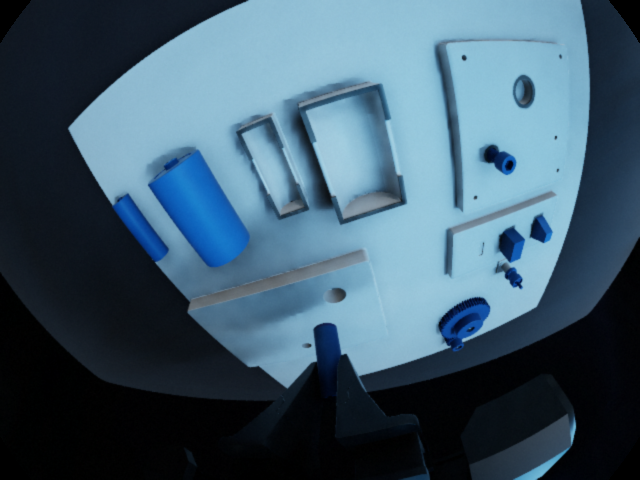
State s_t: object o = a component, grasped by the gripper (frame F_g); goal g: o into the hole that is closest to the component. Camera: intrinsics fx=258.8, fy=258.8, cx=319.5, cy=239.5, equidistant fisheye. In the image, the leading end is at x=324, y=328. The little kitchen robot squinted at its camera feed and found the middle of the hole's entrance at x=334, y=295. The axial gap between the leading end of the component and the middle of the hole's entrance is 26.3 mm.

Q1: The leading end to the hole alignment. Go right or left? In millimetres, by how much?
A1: right, 9.9 mm
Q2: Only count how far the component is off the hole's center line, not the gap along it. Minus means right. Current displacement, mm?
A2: 9.9 mm
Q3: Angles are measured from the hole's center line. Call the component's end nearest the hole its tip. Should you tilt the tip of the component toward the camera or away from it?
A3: away
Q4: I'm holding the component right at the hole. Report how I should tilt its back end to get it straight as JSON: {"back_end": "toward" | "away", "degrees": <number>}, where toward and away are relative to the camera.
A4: {"back_end": "toward", "degrees": 4}
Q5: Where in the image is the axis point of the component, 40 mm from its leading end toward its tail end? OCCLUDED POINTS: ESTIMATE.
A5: x=333, y=384
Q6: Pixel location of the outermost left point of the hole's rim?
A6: x=323, y=297
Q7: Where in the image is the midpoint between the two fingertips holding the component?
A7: x=333, y=360
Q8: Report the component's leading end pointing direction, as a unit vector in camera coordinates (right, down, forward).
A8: [-0.11, -0.65, 0.76]
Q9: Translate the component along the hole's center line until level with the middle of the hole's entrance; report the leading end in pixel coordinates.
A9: x=321, y=298
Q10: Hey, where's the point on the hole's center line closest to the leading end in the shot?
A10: x=339, y=325
